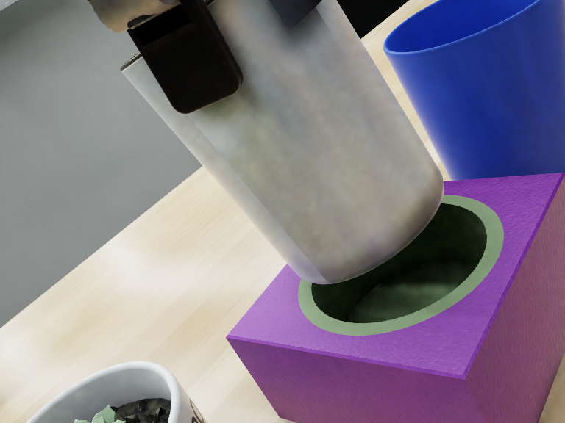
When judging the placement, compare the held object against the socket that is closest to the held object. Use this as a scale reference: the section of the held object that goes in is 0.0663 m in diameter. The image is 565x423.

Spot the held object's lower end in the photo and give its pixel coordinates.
[369, 226]
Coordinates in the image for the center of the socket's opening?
[394, 257]
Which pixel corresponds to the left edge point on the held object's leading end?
[300, 271]
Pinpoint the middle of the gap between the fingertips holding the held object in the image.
[257, 77]
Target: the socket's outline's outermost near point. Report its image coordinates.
[420, 309]
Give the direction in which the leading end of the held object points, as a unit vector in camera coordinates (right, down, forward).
[0.58, 0.74, 0.34]
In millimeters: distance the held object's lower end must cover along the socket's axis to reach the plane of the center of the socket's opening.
10.6 mm
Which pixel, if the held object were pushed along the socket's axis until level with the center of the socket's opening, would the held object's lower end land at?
[380, 248]
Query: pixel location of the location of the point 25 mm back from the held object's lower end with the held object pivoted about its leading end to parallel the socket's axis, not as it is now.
[342, 171]
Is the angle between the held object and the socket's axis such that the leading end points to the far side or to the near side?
Near side
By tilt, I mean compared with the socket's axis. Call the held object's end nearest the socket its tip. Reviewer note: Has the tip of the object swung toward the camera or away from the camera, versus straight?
The tip has swung 3° toward the camera.
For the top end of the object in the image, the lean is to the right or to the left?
left
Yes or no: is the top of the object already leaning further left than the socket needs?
yes
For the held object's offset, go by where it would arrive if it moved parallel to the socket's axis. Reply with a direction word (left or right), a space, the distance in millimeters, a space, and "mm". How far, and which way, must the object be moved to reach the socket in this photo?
right 3.3 mm
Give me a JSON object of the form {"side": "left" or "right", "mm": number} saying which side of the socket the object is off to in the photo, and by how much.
{"side": "left", "mm": 3.3}
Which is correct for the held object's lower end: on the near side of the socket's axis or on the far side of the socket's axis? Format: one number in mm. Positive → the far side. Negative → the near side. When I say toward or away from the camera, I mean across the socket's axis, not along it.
10.3
